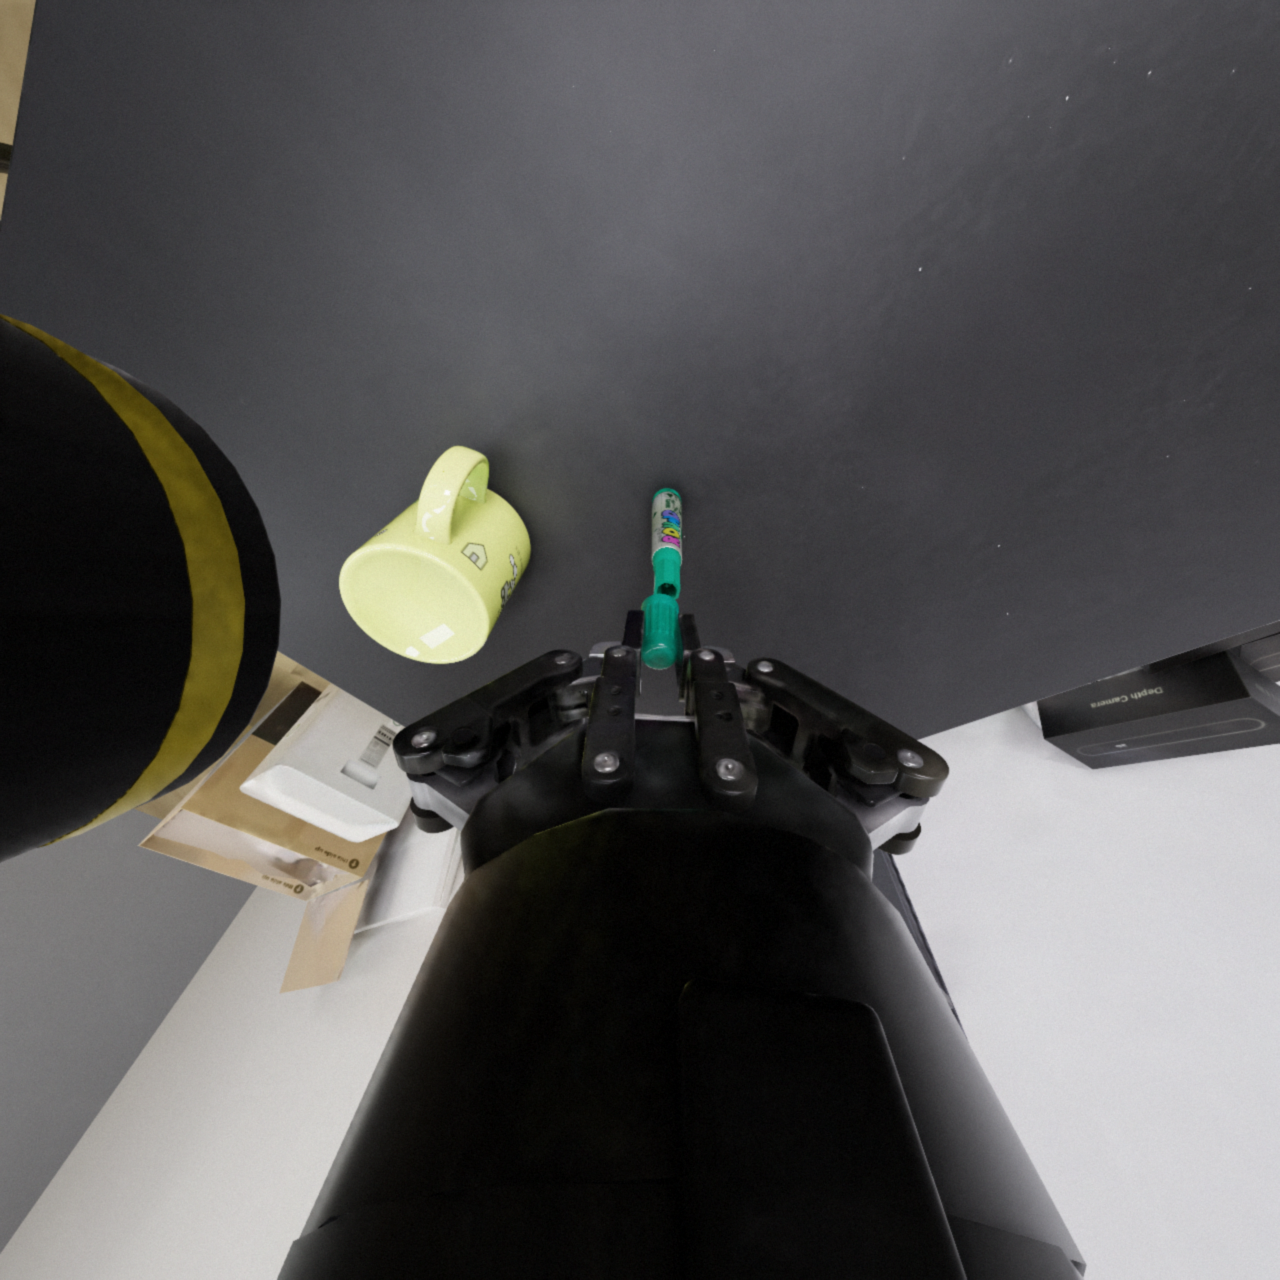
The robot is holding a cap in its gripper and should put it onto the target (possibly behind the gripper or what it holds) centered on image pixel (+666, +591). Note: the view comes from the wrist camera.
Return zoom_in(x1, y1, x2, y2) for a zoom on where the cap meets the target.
zoom_in(600, 560, 730, 690)
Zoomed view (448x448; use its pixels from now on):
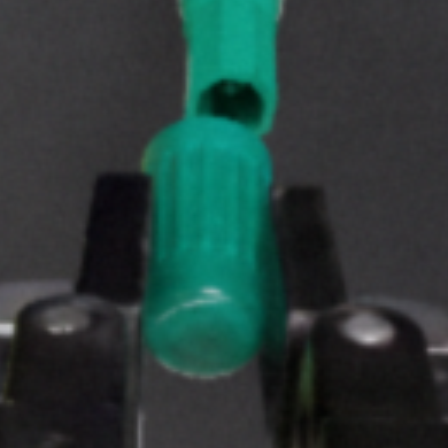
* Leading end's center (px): [205, 169]
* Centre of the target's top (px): [230, 109]
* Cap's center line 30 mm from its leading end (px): [202, 324]
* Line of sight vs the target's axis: 32.5 degrees
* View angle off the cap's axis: 37.0 degrees
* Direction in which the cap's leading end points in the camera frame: [0.05, -0.66, 0.75]
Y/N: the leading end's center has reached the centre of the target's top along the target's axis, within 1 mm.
No
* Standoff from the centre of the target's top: 13.7 mm
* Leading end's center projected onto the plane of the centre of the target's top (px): [206, 112]
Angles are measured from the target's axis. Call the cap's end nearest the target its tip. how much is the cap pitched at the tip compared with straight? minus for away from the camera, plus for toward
+2.1°
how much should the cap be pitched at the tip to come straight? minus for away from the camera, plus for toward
-2.1°
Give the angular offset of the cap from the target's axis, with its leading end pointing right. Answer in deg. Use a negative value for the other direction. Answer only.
0.0
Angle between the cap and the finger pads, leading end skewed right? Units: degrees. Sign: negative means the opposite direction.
+0.9
